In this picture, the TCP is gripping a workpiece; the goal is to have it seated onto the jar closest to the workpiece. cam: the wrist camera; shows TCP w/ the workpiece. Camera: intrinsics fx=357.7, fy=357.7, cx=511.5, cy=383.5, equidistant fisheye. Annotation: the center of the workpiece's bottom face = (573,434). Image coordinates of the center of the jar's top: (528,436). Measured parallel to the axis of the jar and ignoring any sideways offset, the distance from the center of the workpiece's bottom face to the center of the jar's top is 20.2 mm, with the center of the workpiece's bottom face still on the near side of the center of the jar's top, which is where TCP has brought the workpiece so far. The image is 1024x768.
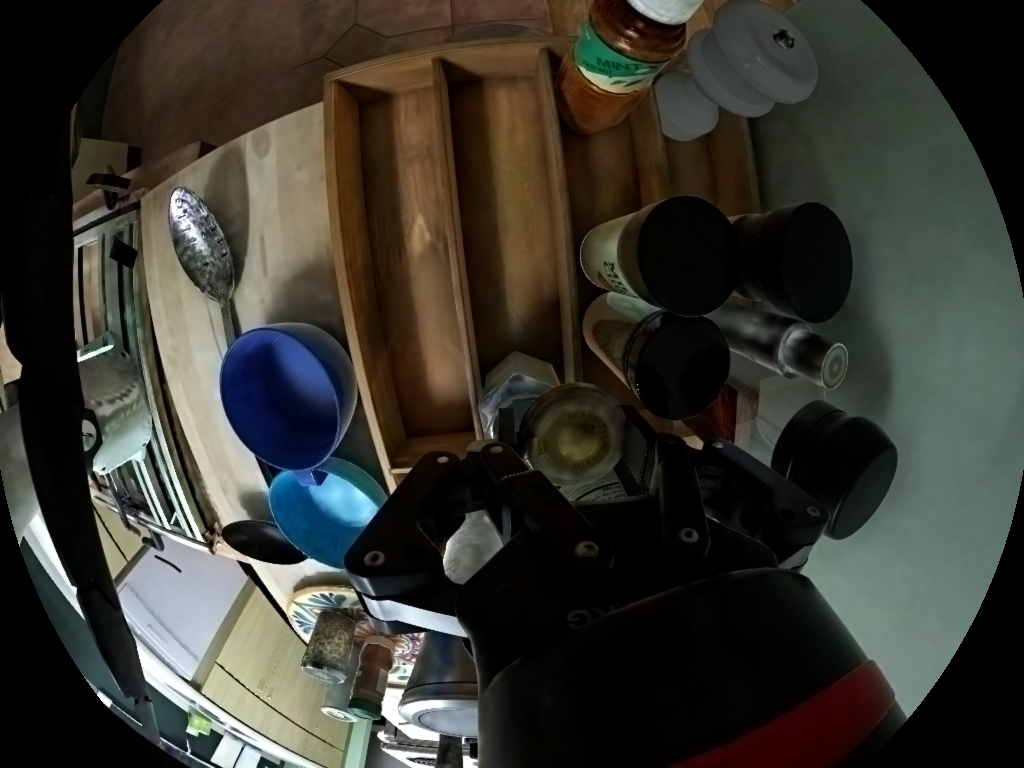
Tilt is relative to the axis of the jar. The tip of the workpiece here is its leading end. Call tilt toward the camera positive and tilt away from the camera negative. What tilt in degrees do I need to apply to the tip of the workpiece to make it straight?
+3°

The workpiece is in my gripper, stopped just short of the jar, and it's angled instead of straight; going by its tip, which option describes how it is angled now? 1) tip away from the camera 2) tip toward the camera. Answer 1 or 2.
1

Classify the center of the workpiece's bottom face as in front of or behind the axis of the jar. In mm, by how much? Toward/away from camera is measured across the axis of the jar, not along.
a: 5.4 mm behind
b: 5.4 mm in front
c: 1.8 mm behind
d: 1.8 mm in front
b

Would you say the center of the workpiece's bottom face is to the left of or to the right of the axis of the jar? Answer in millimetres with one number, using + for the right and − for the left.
21.1

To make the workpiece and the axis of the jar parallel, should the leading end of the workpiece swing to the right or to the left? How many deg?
right, 1°

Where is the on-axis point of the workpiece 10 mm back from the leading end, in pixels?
(577,444)

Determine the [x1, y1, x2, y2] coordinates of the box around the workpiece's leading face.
[518, 382, 625, 481]

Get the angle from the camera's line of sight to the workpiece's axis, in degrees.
27°

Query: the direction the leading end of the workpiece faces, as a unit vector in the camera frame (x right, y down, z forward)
[-0.04, -0.27, 0.96]

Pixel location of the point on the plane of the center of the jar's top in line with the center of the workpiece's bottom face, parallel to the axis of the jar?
(565,416)

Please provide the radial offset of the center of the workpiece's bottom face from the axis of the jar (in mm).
21.8 mm
